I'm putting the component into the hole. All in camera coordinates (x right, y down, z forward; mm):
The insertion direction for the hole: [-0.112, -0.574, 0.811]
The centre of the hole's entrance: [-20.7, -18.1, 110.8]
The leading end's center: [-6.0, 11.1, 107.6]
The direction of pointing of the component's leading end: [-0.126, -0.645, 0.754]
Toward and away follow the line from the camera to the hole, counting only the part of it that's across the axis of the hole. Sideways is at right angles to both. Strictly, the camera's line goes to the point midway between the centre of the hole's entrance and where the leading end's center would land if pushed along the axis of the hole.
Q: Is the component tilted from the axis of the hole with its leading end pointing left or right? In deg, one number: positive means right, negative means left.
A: -1
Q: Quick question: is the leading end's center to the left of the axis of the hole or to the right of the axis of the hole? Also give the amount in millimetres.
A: 13.5 mm right
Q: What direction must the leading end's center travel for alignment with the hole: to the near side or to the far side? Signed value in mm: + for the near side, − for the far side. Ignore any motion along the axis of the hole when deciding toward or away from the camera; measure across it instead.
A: 21.3
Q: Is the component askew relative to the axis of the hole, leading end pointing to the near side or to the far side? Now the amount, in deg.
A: 5 degrees to the near side
